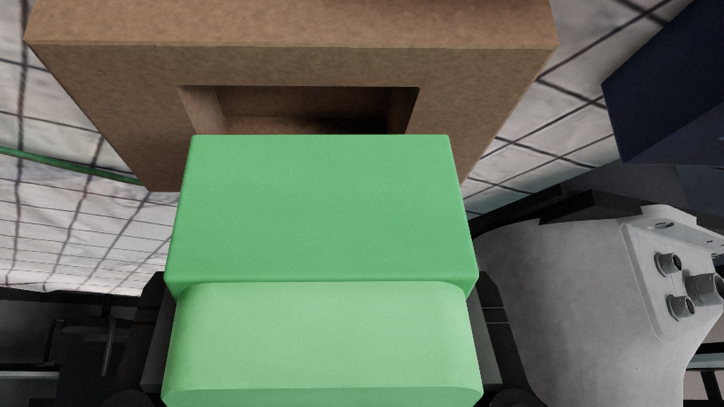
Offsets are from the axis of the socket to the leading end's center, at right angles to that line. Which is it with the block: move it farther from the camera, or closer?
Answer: Move it farther from the camera, 11.6 mm.
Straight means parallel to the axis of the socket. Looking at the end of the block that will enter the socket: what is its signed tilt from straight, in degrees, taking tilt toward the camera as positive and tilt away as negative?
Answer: -14°
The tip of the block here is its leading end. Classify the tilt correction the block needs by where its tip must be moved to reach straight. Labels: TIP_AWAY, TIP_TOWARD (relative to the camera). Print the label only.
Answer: TIP_TOWARD
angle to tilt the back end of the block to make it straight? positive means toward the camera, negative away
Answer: -14°
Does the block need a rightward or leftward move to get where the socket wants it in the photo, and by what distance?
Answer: Leftward, 6.0 mm
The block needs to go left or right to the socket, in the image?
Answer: Left
